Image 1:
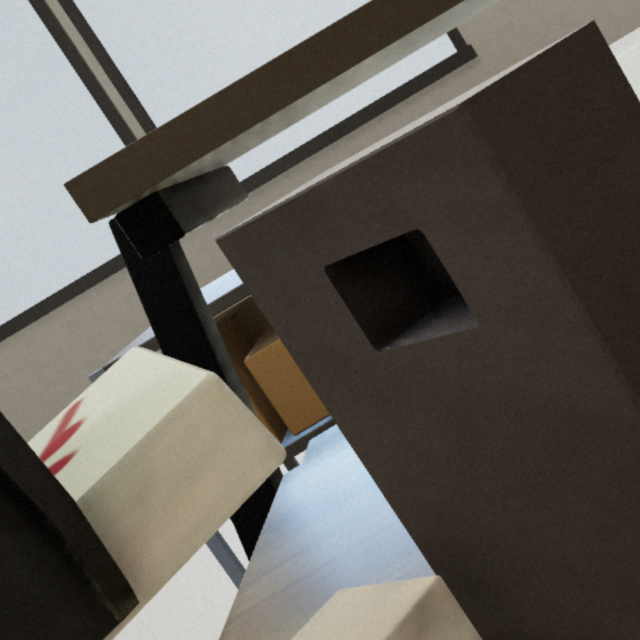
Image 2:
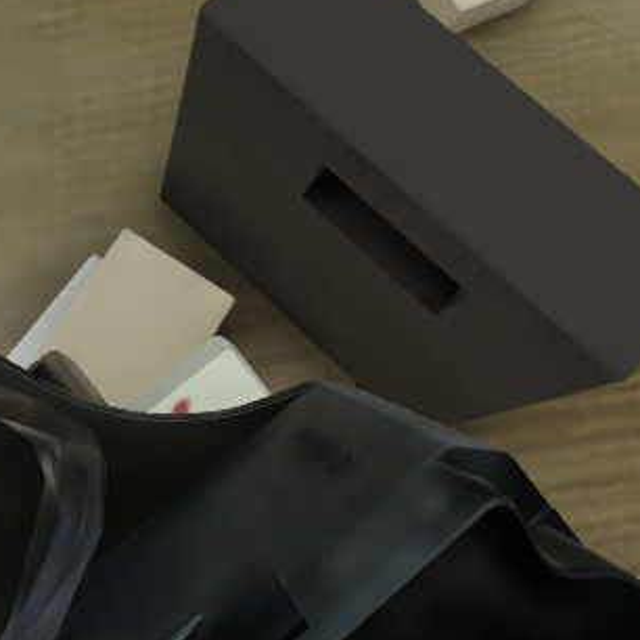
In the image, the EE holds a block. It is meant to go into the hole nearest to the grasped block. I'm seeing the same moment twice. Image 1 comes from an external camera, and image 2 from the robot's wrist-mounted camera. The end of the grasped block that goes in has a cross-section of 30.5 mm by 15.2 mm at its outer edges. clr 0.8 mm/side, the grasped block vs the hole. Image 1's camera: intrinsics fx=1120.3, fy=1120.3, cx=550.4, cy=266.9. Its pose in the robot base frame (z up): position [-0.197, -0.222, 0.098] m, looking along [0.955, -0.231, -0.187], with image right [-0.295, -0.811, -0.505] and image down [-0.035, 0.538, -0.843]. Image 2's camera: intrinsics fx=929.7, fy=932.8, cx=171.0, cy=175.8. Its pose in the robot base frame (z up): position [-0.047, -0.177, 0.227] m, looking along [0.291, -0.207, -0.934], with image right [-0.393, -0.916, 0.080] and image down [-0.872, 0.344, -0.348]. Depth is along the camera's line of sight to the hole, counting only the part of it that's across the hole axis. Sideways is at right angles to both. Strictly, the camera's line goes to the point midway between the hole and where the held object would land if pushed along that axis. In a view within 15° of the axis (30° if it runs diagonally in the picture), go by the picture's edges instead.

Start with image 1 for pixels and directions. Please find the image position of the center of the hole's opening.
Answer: (396, 295)
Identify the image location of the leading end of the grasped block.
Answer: (211, 392)
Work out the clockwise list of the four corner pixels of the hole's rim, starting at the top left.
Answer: (321, 267), (419, 227), (480, 326), (376, 352)
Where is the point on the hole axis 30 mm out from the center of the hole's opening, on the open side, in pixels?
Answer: (242, 408)
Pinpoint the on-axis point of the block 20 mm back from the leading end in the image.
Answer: (94, 509)
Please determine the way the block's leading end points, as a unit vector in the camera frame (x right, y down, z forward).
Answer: [0.59, -0.67, 0.45]
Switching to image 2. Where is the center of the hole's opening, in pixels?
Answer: (380, 242)
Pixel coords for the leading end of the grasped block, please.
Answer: (283, 408)
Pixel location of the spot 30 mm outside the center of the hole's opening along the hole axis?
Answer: (268, 366)
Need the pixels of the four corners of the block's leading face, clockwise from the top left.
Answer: (218, 331), (230, 340), (356, 494), (332, 470)
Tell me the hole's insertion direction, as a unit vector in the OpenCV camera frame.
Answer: [0.69, -0.66, 0.30]
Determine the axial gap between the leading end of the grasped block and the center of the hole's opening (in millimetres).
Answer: 34.4 mm
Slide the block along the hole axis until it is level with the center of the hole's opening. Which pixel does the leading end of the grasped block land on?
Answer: (416, 257)
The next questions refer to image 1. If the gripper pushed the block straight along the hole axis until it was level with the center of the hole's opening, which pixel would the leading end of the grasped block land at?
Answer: (397, 260)
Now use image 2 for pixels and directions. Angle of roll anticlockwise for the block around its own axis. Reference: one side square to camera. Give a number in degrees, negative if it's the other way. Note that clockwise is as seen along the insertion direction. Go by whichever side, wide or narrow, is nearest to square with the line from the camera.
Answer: -14
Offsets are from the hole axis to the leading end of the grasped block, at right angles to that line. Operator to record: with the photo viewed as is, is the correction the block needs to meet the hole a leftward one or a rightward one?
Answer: Leftward
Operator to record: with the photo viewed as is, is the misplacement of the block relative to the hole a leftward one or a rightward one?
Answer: Rightward
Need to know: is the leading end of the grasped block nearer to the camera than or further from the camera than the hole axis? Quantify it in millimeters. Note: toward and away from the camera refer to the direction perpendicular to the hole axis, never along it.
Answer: Nearer, 4.8 mm
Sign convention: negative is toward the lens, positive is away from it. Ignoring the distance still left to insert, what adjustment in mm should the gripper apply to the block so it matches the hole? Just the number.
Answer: 4.8
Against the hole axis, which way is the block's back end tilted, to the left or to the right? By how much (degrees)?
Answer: Left, 7 deg
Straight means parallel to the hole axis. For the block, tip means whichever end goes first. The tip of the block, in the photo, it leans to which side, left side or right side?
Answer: right
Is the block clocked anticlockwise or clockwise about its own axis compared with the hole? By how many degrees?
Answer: Clockwise, 11 deg
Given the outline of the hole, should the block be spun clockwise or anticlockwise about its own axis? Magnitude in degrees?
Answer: Anticlockwise, 11 deg
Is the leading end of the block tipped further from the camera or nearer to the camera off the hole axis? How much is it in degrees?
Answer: Nearer, 11 deg
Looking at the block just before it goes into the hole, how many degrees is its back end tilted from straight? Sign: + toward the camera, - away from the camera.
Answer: -11°
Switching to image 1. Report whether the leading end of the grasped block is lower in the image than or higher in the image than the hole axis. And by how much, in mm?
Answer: Higher, 4.1 mm
